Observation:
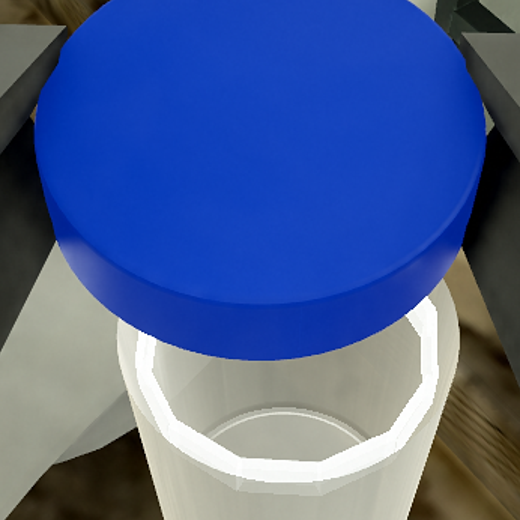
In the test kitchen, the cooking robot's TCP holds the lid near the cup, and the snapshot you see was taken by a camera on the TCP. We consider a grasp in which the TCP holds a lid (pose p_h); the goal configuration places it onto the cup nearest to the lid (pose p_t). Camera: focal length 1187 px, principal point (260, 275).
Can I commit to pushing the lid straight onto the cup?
Not yet. Swing the lid's top 3° to the far side, pivoting on its bottom. Shift the lid 3.4 mm right. Then guide it straight on.
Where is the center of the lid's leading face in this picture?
(259, 173)
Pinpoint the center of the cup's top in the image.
(287, 335)
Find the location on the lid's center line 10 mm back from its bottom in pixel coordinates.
(260, 113)
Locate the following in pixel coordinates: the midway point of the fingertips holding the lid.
(262, 117)
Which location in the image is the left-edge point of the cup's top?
(134, 334)
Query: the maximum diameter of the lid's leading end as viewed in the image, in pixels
425 px
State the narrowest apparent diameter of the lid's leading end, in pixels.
339 px
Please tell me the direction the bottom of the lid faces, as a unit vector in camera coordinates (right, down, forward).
[-0.01, 0.54, 0.84]
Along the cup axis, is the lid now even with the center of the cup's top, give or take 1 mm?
no
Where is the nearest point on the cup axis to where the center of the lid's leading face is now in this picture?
(291, 174)
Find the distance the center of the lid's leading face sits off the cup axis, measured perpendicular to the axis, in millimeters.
3.4 mm
